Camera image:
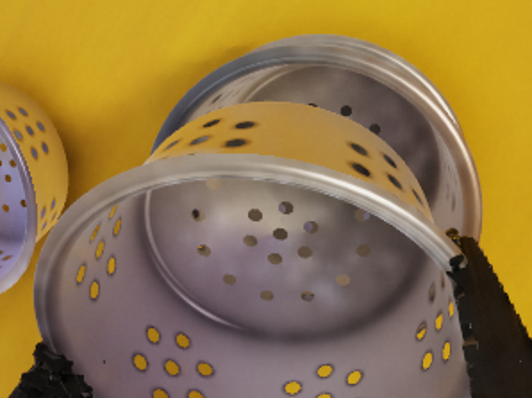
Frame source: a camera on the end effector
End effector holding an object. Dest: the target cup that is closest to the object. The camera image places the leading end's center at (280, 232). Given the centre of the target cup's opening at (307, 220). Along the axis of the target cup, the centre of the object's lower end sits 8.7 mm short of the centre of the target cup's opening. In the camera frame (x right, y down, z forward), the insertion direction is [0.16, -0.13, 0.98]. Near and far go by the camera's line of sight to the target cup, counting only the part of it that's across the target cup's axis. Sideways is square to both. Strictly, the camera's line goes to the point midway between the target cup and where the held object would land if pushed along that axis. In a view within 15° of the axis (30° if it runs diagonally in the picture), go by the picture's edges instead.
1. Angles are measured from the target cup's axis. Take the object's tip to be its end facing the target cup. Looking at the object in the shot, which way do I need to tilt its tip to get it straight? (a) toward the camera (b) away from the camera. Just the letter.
b
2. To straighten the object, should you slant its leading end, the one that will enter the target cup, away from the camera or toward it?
away
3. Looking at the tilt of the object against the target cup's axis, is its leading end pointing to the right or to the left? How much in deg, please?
Left, 8°
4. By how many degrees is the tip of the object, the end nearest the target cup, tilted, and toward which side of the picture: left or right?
8° to the left
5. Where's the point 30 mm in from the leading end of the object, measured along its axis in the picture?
(259, 336)
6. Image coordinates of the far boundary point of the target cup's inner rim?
(251, 341)
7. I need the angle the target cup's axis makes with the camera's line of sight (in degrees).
23°
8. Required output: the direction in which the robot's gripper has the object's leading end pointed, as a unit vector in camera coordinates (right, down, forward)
[0.10, -0.35, 0.93]
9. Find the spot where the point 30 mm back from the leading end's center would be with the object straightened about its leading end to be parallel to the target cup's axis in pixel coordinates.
(246, 302)
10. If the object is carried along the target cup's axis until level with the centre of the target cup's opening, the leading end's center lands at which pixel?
(288, 217)
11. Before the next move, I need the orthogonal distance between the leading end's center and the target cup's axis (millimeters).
4.1 mm
